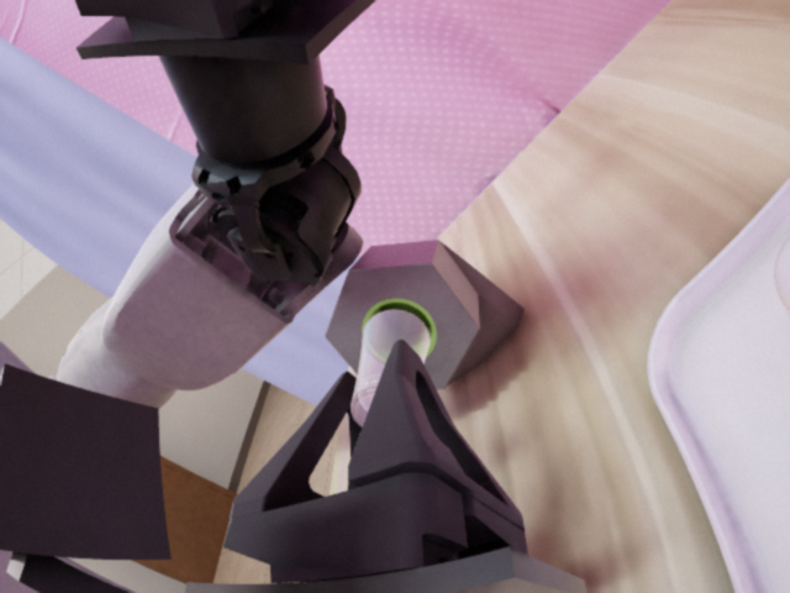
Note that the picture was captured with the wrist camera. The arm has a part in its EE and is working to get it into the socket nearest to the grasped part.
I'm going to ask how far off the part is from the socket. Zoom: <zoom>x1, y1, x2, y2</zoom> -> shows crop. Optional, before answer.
<zoom>350, 280, 480, 410</zoom>
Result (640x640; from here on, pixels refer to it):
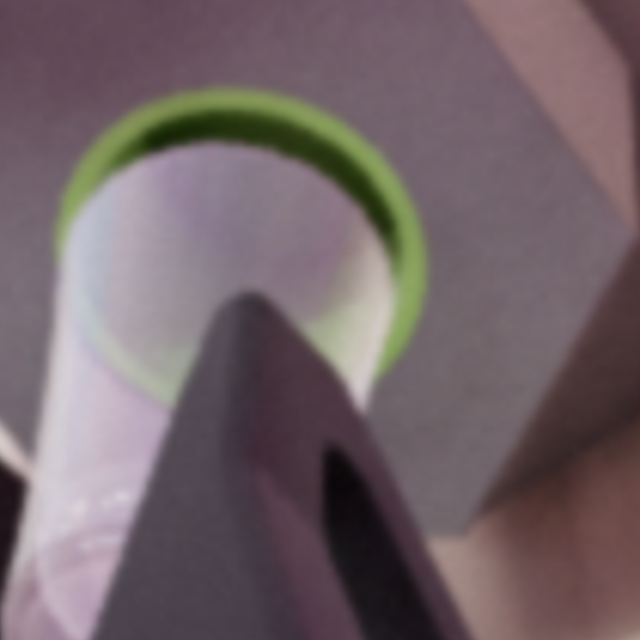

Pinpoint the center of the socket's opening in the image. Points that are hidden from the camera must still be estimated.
[238, 262]

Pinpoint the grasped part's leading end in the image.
[225, 291]

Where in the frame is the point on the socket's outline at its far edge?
[190, 393]

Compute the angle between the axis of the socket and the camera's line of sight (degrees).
28.3

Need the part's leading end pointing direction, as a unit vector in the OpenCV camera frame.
[0.11, -0.43, 0.90]

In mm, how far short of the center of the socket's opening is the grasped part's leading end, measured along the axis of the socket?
7.5 mm

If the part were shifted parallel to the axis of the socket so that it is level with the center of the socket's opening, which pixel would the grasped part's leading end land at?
[237, 258]

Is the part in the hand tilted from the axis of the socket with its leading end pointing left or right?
Left

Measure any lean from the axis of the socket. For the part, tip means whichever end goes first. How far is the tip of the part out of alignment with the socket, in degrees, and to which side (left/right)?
4.5 degrees, left

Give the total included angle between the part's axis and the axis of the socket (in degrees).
5.3
